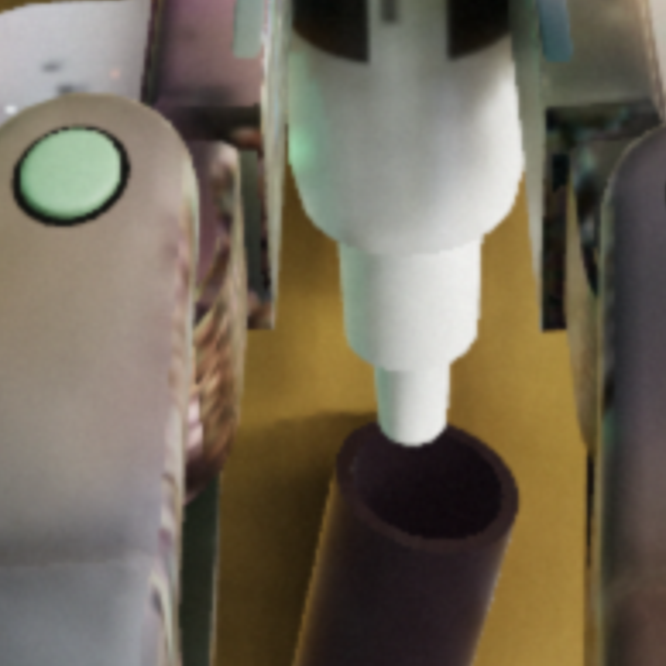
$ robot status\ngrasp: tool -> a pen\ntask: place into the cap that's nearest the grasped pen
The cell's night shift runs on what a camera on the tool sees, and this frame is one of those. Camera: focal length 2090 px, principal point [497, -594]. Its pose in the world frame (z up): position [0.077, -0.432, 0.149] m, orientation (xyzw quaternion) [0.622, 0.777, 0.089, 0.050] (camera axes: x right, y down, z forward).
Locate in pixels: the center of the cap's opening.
[427, 482]
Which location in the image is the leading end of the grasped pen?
[412, 419]
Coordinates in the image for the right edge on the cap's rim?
[502, 504]
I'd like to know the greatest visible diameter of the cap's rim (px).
155 px
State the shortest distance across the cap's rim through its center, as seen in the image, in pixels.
104 px
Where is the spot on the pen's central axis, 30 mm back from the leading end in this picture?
[407, 67]
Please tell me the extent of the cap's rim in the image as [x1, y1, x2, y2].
[352, 427, 501, 540]
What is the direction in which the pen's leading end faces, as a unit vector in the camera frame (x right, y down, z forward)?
[0.00, 0.96, 0.26]
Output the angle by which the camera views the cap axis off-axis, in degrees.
52.4 degrees
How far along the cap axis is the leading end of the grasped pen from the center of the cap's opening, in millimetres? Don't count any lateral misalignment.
5.8 mm
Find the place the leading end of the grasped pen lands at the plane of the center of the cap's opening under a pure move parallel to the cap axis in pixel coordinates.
[396, 486]
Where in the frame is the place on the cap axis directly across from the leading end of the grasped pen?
[444, 415]
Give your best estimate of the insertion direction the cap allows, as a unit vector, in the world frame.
[1.00, 0.00, 0.00]
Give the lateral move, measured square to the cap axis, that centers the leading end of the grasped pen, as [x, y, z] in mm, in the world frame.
[0.0, 2.4, -1.1]
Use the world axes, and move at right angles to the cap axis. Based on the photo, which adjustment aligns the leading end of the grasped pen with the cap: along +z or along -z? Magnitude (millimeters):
-z, 1.1 mm
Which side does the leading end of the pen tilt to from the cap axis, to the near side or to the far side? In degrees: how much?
far side, 5.9 degrees
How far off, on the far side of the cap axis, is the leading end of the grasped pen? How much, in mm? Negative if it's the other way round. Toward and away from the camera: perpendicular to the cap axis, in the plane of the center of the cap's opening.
-1.5
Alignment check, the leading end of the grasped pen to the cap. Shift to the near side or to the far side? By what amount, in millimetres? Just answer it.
far side, 1.5 mm
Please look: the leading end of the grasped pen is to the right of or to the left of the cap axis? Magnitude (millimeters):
left, 2.2 mm
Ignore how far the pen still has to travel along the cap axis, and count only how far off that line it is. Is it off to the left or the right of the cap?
left
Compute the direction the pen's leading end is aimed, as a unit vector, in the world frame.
[0.97, 0.23, -0.06]
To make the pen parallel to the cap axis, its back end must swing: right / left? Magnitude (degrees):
right, 12.2 degrees
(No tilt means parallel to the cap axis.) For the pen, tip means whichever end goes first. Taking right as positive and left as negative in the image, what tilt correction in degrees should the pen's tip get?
-12.2°
